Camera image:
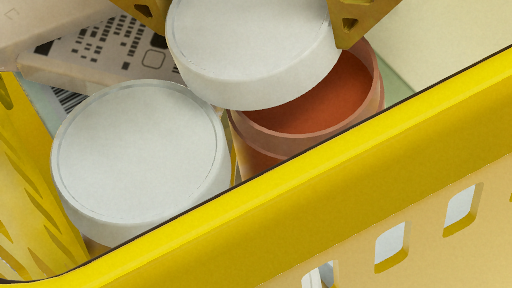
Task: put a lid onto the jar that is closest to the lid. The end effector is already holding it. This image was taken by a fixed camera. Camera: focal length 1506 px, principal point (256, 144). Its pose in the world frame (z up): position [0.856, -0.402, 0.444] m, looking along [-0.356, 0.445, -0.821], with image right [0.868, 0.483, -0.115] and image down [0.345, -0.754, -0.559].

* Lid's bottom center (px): (261, 41)
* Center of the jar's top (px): (301, 74)
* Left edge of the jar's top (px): (224, 87)
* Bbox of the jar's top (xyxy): [224, 14, 378, 137]
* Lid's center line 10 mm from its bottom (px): (253, 21)
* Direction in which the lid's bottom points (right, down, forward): [0.24, 0.58, 0.78]
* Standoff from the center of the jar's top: 7.8 mm
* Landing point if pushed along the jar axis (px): (263, 56)

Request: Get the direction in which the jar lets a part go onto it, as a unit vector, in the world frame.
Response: [0.00, 0.00, -1.00]

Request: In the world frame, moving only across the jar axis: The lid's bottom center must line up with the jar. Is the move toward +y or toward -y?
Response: -y

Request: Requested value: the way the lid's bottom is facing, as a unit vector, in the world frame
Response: [0.13, 0.03, -0.99]

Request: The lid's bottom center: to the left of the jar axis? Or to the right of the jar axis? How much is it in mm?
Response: 10.7 mm left

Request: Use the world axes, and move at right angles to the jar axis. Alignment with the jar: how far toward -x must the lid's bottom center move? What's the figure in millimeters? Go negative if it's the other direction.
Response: -14.2

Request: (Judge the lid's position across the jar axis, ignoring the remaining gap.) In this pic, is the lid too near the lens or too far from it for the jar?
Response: Too far

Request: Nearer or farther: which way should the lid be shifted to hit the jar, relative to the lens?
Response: Nearer

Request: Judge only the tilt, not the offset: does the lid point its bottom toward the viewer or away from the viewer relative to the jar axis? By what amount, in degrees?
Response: 3.0 deg toward

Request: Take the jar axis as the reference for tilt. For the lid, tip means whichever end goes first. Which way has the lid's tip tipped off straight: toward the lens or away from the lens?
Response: Toward the lens, by 3.0°.

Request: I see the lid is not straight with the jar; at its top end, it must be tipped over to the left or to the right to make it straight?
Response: It must be tipped to the right.

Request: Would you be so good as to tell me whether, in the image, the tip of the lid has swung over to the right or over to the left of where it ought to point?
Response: It has swung 7.1° over to the right.
